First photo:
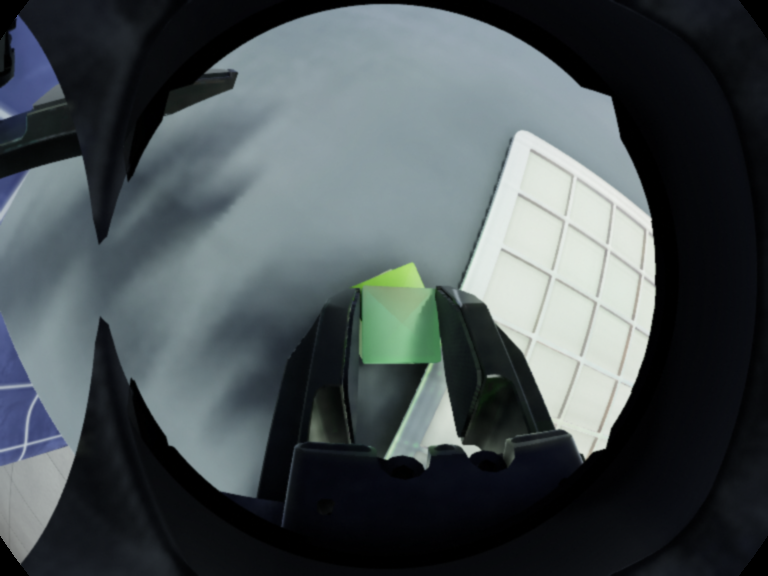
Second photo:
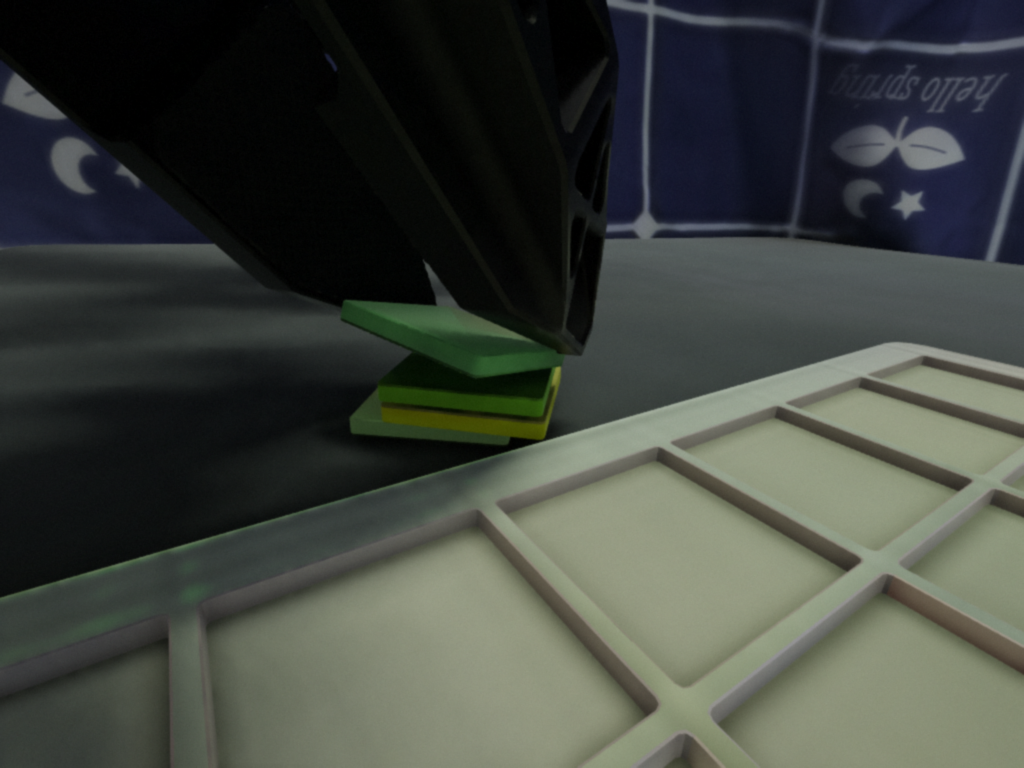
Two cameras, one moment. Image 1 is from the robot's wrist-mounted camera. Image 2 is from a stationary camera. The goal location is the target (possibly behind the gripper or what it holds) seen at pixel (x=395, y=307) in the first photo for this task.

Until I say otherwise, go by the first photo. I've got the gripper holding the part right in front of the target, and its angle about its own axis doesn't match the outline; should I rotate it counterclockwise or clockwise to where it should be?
Rotate it 23° counterclockwise.
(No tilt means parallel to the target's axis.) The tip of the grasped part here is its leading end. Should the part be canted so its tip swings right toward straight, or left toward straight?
Right
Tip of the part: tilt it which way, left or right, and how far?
7° to the right
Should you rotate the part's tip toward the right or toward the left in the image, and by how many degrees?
Toward the right, 7°
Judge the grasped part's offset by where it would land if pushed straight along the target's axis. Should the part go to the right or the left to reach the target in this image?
The left
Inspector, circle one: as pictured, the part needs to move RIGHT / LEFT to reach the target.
Left
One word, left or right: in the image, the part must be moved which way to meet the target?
left
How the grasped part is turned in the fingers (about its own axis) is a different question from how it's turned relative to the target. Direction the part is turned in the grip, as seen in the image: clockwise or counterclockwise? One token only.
counterclockwise
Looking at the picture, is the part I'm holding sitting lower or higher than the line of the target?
lower
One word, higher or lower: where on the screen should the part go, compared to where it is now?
higher
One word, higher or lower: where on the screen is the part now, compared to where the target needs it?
lower
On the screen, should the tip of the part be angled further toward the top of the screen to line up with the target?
Yes
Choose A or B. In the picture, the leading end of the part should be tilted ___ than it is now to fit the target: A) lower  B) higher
B
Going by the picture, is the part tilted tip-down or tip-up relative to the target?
tip-down
